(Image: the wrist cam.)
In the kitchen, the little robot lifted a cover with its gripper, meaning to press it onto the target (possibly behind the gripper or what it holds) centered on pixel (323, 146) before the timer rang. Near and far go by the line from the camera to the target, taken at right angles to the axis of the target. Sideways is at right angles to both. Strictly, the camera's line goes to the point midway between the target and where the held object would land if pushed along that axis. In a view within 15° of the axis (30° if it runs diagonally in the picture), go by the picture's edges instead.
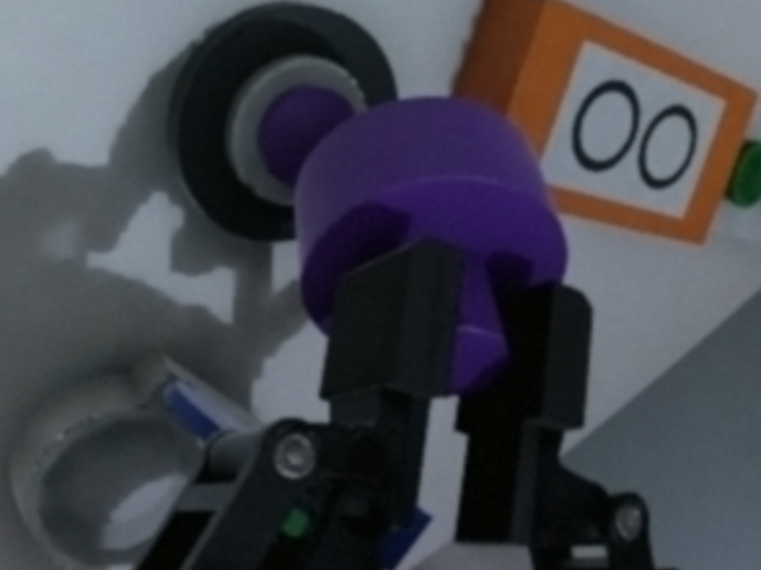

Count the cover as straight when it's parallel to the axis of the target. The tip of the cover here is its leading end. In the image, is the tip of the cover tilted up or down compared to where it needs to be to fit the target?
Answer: up
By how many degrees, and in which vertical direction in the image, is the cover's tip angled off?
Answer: 30° up
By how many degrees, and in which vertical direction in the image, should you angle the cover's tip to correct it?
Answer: 30° down
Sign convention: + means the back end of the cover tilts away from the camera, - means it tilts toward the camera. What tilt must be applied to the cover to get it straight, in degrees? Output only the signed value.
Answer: +7
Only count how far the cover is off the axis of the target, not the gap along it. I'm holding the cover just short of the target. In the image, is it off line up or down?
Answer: up
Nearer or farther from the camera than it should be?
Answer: nearer
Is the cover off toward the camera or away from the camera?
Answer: toward the camera
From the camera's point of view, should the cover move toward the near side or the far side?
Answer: Toward the far side.
